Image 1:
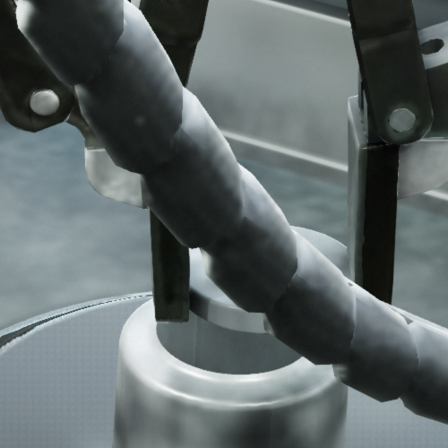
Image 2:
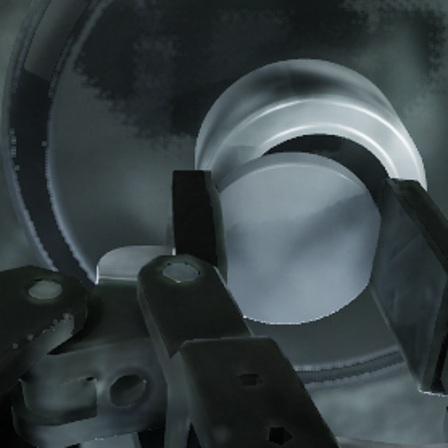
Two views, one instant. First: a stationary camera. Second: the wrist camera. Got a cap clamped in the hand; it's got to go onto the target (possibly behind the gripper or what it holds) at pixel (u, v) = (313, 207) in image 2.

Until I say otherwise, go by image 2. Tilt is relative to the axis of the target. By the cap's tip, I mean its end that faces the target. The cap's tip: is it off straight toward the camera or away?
Toward, by 3°.
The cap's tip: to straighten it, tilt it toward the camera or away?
Away, by 3°.
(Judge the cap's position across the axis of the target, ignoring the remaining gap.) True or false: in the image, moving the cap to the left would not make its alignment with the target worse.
False
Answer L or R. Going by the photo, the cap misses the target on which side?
L
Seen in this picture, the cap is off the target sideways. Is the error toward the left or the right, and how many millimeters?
Toward the left, 6.6 mm
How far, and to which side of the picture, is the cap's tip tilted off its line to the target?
2° to the left
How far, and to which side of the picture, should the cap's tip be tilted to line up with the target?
2° to the right
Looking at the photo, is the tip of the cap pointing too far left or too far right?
It's pointing too far left.
